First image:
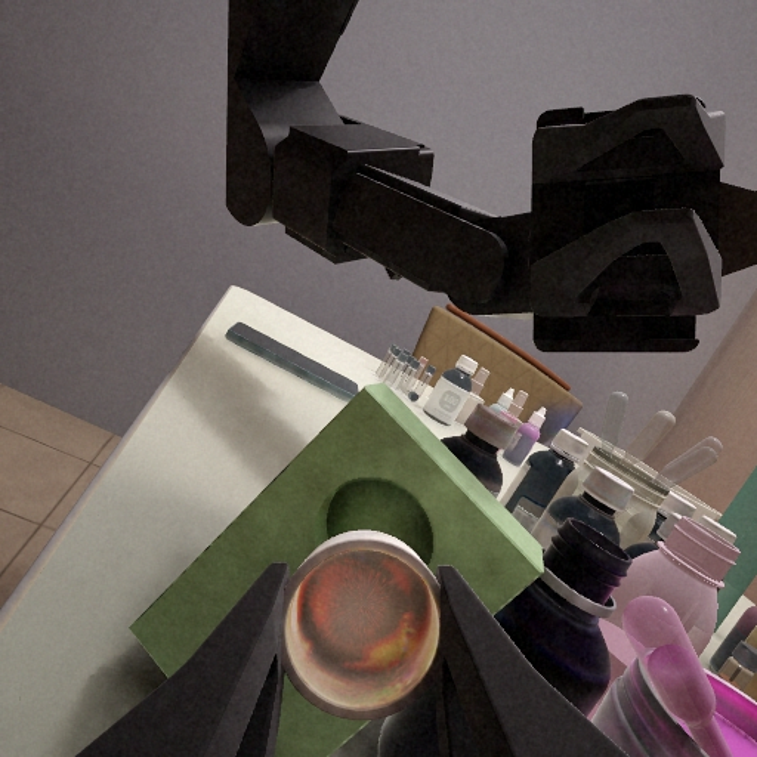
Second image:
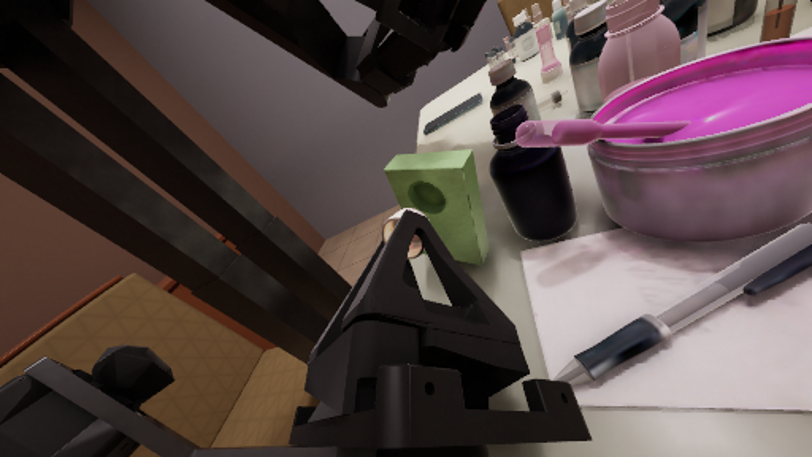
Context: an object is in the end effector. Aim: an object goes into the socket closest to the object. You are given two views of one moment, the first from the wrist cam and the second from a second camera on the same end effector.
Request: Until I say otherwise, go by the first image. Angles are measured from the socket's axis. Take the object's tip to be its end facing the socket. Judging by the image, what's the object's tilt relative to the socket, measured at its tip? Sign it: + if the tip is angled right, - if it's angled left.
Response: -15.4°
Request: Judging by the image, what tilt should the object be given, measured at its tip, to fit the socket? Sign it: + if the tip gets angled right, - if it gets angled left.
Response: 15.4°
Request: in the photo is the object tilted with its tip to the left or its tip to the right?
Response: left
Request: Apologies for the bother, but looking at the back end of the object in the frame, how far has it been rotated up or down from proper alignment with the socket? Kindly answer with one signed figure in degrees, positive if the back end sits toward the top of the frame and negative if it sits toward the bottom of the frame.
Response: +7.5°
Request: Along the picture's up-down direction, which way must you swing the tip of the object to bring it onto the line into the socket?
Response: Upward
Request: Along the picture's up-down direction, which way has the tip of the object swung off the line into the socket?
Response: Downward
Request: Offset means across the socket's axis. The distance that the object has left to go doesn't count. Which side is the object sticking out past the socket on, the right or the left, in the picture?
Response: right
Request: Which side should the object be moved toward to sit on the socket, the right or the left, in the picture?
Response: left
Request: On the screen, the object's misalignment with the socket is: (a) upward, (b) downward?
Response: (b) downward
